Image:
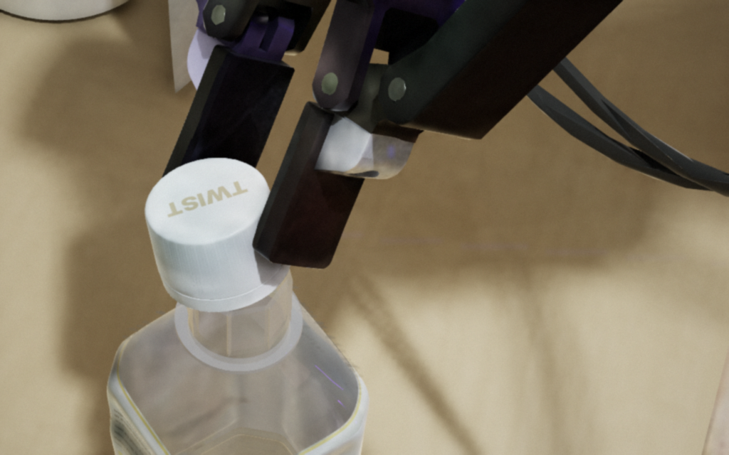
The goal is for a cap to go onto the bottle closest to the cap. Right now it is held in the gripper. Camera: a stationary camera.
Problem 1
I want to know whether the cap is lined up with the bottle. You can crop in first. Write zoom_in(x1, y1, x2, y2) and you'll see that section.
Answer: zoom_in(90, 140, 300, 350)
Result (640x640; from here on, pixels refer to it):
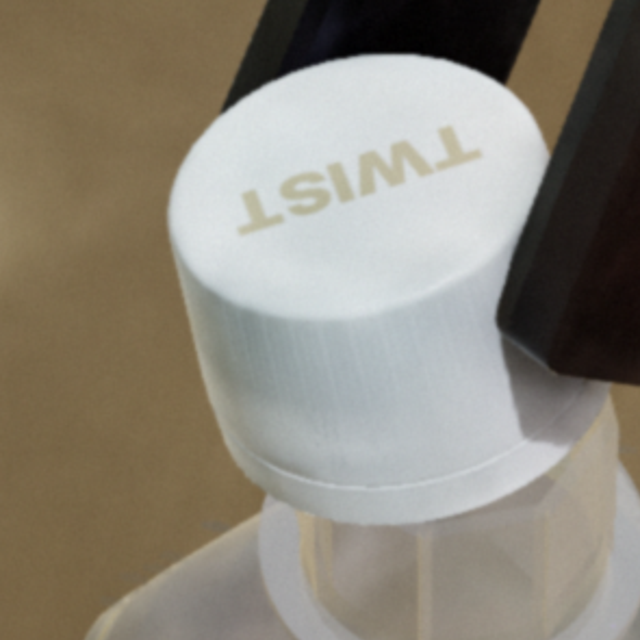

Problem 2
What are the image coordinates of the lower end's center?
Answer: [416, 375]

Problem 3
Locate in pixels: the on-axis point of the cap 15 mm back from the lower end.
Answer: [376, 240]

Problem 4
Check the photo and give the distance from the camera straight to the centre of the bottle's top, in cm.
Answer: 46.9 cm

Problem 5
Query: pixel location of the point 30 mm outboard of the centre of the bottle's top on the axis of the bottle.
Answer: [455, 178]

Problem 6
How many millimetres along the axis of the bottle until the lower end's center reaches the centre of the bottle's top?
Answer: 9 mm

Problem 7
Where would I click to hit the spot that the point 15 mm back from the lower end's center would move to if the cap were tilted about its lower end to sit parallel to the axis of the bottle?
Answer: [416, 263]

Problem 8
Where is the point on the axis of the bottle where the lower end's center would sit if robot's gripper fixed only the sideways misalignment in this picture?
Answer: [454, 336]

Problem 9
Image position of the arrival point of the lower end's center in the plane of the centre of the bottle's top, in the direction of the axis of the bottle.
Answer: [417, 442]

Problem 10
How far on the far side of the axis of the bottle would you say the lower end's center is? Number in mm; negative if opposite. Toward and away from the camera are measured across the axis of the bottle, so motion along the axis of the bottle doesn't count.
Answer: -4

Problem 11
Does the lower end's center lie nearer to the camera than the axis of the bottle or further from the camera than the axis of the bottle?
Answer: Nearer

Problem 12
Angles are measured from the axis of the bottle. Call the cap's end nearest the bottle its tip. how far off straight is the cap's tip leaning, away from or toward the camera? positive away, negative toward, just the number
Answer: -10.0°

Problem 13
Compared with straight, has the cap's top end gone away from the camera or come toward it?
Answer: Away

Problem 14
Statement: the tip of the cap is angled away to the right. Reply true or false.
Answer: true

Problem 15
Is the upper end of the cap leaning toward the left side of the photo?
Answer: Yes
